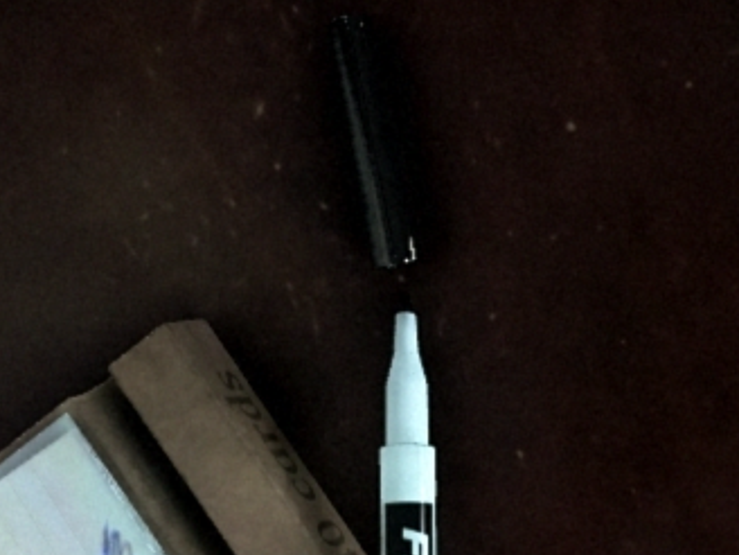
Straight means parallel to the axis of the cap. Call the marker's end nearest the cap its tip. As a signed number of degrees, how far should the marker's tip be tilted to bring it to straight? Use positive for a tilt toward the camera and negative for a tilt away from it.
+20°
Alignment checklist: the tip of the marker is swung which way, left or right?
right
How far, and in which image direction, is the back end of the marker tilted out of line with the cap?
10° to the left
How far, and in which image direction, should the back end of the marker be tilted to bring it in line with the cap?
10° to the right
